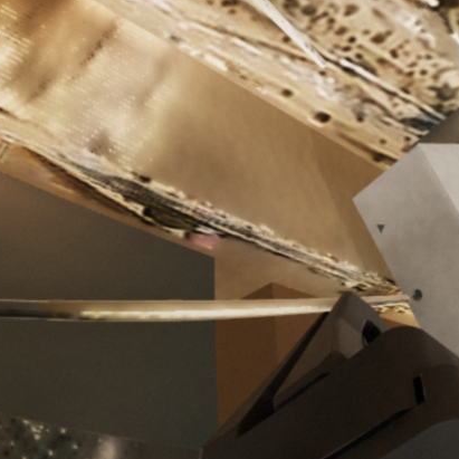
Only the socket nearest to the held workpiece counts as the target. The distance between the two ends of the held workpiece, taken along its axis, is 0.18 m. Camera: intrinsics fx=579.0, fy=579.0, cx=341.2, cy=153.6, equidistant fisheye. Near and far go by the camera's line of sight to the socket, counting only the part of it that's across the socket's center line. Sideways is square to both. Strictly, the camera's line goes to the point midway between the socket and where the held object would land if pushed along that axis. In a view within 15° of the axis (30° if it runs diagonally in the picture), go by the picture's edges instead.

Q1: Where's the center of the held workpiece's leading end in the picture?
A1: (407, 299)
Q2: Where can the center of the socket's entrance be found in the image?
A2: (416, 295)
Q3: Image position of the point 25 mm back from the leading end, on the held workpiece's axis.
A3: (364, 302)
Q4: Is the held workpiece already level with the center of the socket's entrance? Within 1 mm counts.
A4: no
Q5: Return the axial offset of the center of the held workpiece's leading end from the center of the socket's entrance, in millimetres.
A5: 7
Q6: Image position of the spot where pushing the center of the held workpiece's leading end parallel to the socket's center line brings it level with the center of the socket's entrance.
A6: (417, 295)
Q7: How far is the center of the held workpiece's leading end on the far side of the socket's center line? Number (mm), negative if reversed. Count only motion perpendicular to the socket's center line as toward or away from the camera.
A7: 0
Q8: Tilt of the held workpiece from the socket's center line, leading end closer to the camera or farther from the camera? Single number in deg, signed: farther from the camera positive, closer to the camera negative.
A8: -2
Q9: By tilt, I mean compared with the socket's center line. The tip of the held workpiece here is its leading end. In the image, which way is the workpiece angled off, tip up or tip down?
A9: Tip down
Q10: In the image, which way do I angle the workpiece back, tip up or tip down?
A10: Tip up
